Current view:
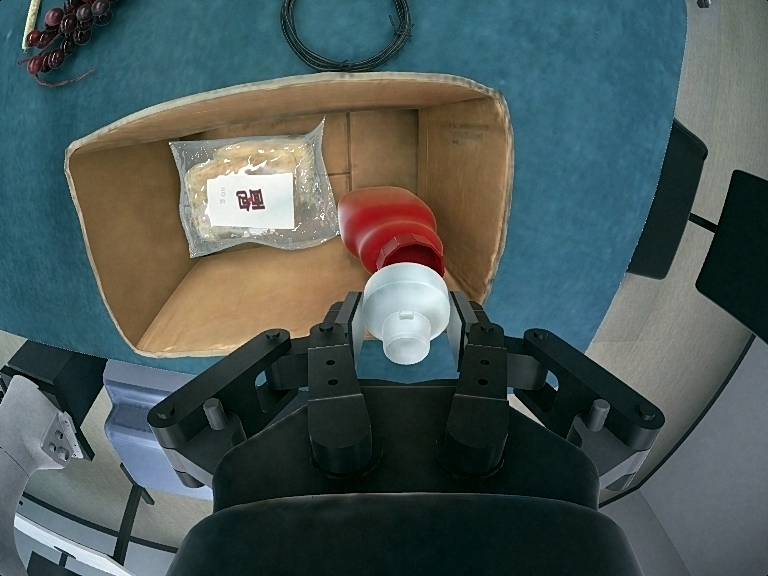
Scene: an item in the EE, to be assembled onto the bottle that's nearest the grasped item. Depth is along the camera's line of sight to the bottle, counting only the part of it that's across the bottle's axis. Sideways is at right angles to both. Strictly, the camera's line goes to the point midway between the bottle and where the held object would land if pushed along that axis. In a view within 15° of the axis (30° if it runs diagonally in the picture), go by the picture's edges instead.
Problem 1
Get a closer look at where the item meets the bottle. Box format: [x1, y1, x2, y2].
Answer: [290, 200, 470, 380]
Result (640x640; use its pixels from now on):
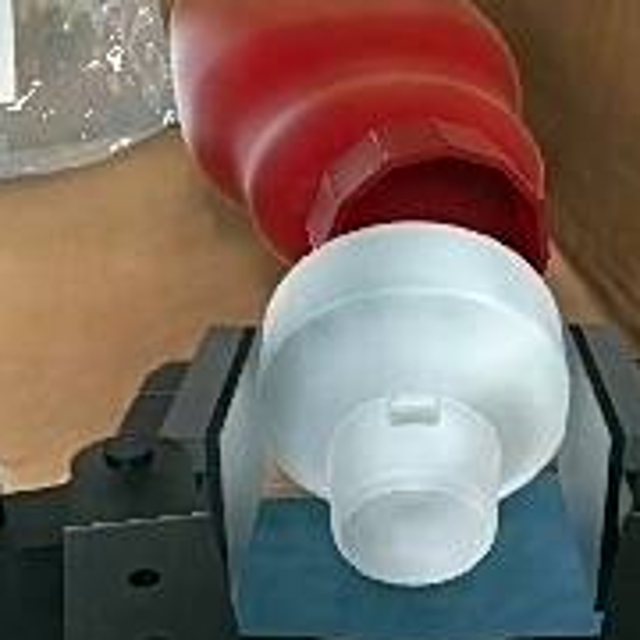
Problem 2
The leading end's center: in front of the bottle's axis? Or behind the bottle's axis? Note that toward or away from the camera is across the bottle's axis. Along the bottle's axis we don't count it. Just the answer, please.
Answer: behind
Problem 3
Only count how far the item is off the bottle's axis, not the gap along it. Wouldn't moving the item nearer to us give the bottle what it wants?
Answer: Yes
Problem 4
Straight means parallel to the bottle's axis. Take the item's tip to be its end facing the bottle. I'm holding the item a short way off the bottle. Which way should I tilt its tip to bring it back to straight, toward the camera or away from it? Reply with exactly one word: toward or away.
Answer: away
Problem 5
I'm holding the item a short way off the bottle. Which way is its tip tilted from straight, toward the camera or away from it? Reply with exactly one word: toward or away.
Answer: toward
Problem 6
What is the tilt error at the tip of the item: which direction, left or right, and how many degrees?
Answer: Right, 14.8°
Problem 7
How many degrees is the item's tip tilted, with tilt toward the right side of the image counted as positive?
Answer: 14.8°
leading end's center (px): (412, 342)
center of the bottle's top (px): (437, 258)
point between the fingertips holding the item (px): (413, 408)
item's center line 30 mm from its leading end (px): (414, 504)
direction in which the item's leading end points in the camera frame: [0.04, -0.63, 0.78]
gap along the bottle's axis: 15.3 mm
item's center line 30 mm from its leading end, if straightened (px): (466, 467)
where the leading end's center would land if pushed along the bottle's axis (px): (390, 292)
